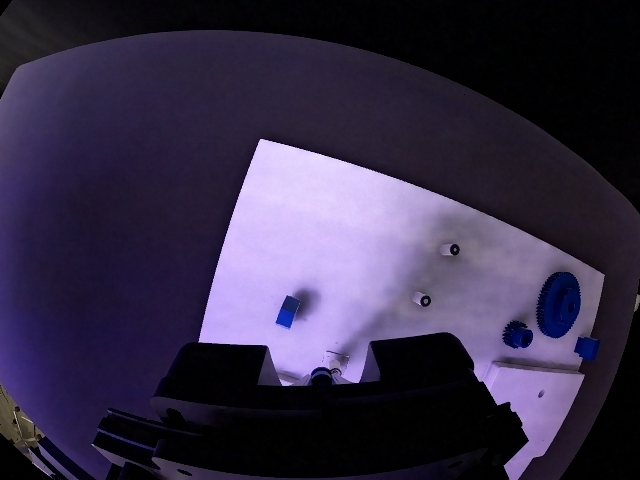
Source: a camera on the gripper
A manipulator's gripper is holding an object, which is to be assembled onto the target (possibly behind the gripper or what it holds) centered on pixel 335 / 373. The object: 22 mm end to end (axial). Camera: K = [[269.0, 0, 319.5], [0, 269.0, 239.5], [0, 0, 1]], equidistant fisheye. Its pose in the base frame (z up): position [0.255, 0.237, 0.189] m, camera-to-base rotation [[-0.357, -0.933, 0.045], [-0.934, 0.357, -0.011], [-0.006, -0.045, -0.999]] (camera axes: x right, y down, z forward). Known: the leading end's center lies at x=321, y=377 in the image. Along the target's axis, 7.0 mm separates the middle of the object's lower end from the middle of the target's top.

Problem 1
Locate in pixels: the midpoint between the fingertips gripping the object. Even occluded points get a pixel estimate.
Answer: x=320, y=379

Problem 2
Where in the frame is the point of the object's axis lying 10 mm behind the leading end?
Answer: x=322, y=382

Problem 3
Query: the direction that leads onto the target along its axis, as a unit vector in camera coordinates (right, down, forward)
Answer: [0.01, 0.05, 1.00]

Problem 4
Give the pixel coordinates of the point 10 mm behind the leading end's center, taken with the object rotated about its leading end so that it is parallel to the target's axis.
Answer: x=321, y=384

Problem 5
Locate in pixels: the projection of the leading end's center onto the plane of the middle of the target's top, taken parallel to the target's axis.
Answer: x=321, y=372

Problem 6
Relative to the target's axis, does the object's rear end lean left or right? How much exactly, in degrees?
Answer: 2° right

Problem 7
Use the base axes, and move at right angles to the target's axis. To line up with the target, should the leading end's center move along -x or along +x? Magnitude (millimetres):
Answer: 4 mm -x

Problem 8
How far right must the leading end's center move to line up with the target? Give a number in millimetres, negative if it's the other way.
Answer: 9

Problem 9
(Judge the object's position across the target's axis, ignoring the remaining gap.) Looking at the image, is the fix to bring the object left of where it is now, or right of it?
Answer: The fix is to bring it right.

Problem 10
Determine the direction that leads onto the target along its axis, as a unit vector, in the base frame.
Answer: [0.00, 0.00, -1.00]

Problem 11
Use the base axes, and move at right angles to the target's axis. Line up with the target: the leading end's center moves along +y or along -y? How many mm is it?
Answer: 8 mm -y

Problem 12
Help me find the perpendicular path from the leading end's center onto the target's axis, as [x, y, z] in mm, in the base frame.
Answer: [-4.3, -7.9, 0.0]

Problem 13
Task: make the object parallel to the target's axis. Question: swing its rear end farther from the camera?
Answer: yes

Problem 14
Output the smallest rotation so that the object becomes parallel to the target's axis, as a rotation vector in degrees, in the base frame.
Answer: [-4, -7, 0]
